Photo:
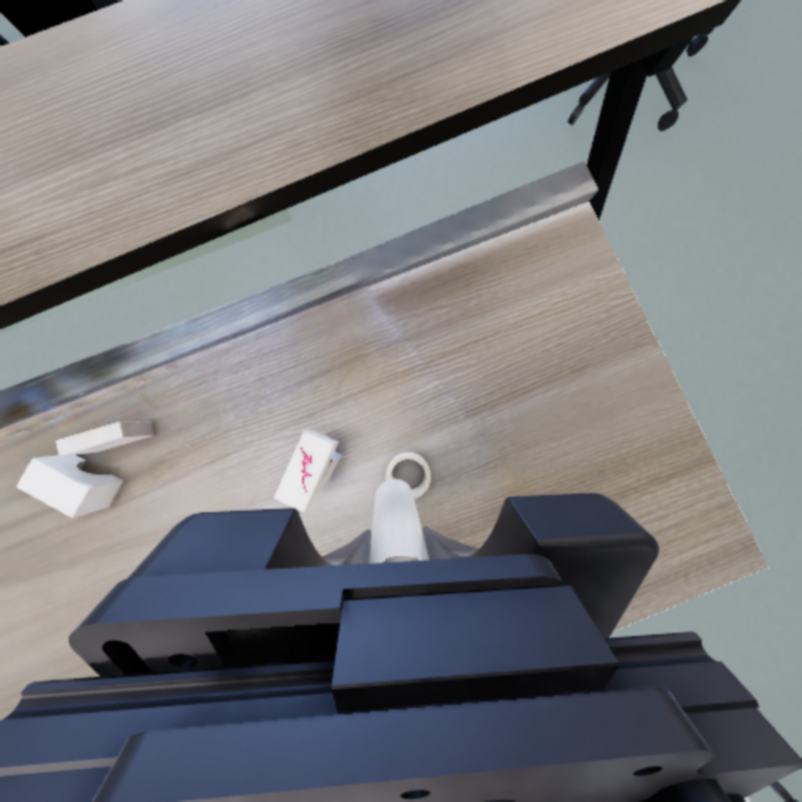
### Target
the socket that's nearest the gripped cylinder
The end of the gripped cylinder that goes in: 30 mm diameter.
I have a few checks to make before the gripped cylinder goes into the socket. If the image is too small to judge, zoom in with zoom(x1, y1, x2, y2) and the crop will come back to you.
zoom(280, 410, 460, 590)
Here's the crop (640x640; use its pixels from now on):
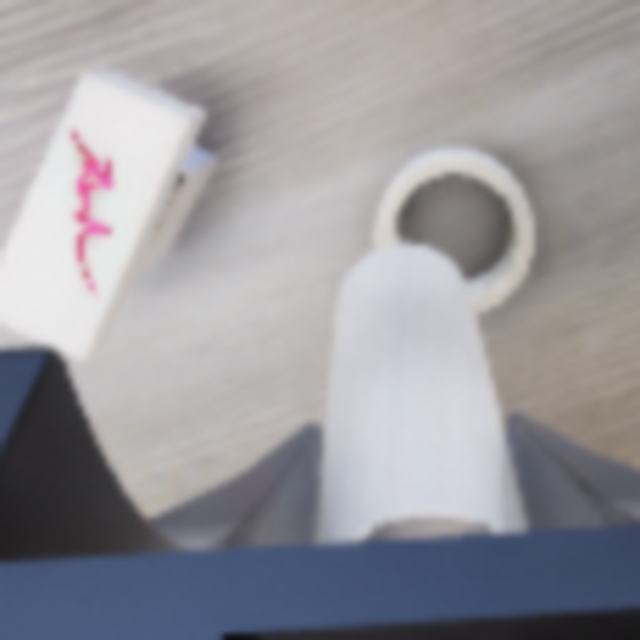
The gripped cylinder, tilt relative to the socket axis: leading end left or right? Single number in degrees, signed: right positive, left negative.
-4.2
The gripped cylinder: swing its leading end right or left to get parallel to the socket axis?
right
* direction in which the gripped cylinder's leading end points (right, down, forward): [-0.05, -0.05, 1.00]
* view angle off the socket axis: 12.4°
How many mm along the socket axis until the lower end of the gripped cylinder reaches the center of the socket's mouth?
Can't tell exactly when looking along the axis: about 33 to 59 mm. A look from the side would settle it.
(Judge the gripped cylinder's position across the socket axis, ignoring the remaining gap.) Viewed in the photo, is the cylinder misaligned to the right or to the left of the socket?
Left
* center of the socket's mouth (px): (454, 235)
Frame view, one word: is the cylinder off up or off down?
down
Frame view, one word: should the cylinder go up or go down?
up
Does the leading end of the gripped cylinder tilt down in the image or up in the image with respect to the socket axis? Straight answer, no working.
up
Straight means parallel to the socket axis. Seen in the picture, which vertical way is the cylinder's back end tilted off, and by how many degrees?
Down, 7.3°
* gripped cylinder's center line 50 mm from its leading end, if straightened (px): (391, 400)
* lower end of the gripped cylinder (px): (404, 309)
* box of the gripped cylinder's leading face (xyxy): [337, 243, 471, 374]
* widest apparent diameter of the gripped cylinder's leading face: 135 px
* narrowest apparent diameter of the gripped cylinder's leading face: 130 px
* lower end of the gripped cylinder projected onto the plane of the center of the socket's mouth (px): (410, 266)
